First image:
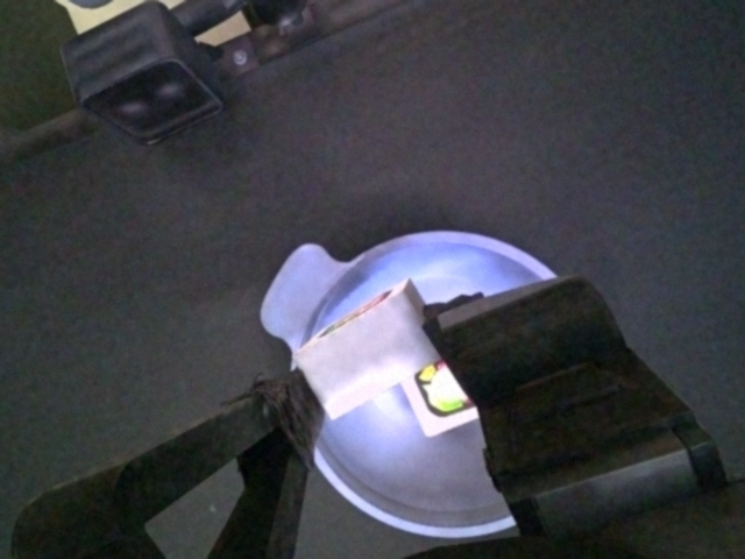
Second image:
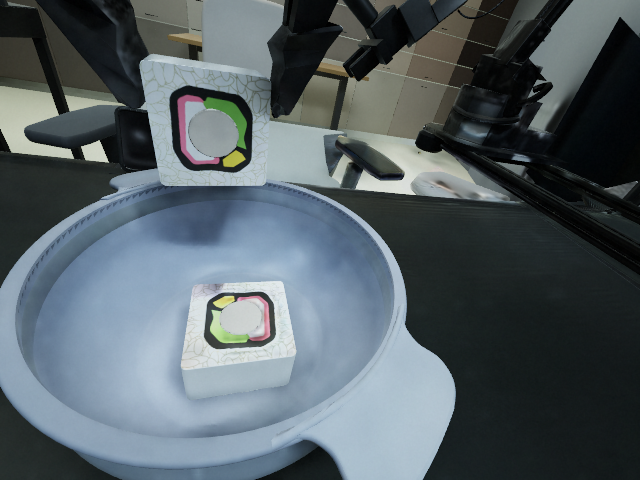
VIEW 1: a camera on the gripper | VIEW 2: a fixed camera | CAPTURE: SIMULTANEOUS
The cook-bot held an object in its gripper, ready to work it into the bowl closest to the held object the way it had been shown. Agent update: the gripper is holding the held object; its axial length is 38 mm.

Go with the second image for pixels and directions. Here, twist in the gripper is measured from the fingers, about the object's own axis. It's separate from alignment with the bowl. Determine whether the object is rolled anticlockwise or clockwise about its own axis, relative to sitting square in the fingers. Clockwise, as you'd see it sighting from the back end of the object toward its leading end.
anticlockwise
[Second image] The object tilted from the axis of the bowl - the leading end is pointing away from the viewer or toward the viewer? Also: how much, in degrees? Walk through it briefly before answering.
If it were straight, the object would be seen about 65° from end-on
It's seen about 67° from end-on
Its back end leans 67 - 65 = 2° away from the viewer, so its leading end points toward the viewer
So: 2 degrees toward
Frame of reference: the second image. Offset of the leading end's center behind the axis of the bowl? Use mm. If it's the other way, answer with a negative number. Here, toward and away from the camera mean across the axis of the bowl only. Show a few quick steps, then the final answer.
The second image: leading end at [215, 174], bowl at [240, 249]
The first image: leading end at [380, 329], bowl at [442, 390]
Let g be the gap along the axis, d the offset away from the second image's camera, and s the offset to the right in the second image
s ≈ -8.6 mm
In the second image it looks 30.5 mm out along the axis: 0.77 g + 0.63 d + 0.04 s = 30.5
In the first image it looks -22.8 mm out along the axis: 0.34 g - 0.89 d - 0.3 s = -22.8
Solving: g = 12.7 mm, d = 33.4 mm
So: 33.4
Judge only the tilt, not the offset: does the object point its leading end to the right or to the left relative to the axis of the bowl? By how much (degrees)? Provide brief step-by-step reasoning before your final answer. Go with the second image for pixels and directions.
Leading end at [215, 174]
30 mm back along its center line: [210, 91]
If it were straight, that would be at [211, 92]
The difference has a component of 1.7 px to the left
At about 3.18 px/mm, that's 1.7 / 3.18 = 0.5 mm
Its back end leans asin(0.5 / 30) = 1° that way, so its leading end points to the right
So: 1 degree right
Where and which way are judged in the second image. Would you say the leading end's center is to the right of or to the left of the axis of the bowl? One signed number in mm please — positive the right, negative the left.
-8.6
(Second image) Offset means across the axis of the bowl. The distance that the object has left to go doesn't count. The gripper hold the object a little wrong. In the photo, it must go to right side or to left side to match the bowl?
Right side
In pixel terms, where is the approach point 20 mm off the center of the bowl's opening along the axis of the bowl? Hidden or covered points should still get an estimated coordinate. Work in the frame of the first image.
[445, 411]
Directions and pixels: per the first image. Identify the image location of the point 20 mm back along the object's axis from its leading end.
[373, 343]
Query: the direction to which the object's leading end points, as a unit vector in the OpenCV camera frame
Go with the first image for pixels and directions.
[0.13, -0.10, 0.99]
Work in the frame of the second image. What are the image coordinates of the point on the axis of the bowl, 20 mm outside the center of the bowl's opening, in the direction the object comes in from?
[241, 199]
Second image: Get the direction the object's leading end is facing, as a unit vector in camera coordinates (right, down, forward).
[-0.16, 0.81, 0.56]
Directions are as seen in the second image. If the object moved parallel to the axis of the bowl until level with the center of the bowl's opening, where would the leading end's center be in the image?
[216, 201]
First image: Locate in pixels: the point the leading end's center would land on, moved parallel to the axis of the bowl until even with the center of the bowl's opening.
[383, 322]
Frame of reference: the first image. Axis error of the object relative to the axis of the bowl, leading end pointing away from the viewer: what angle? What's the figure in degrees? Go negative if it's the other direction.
1
